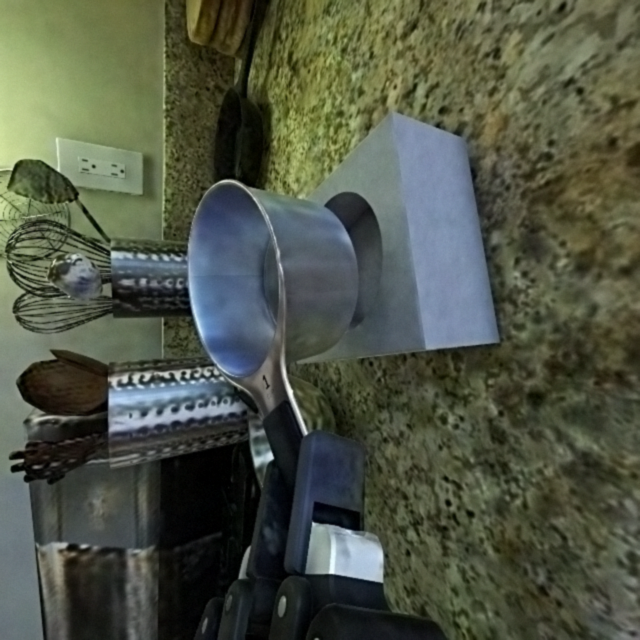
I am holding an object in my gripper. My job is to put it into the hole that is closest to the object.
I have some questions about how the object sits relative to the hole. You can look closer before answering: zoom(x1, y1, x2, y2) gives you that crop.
zoom(190, 80, 530, 420)
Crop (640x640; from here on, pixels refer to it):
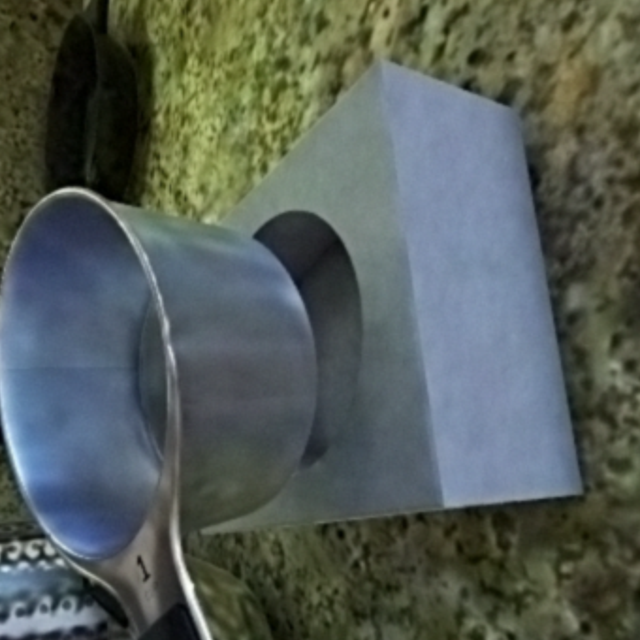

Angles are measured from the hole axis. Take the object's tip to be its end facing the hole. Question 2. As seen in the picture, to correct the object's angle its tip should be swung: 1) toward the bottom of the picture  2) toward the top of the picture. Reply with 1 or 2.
1

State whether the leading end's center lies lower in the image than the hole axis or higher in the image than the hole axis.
lower

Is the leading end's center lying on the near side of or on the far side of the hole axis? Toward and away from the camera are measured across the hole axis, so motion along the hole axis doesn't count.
near side

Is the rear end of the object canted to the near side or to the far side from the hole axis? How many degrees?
12 degrees to the near side

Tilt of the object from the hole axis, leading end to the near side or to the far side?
far side
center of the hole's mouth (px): (276, 347)
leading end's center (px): (215, 377)
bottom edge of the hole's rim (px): (268, 475)
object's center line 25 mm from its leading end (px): (140, 380)
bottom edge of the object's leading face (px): (214, 511)
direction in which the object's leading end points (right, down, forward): [0.74, -0.11, 0.66]
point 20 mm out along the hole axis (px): (221, 343)
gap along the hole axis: 28.7 mm
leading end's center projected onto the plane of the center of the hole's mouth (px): (298, 380)
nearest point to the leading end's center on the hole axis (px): (196, 341)
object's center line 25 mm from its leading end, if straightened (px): (132, 374)
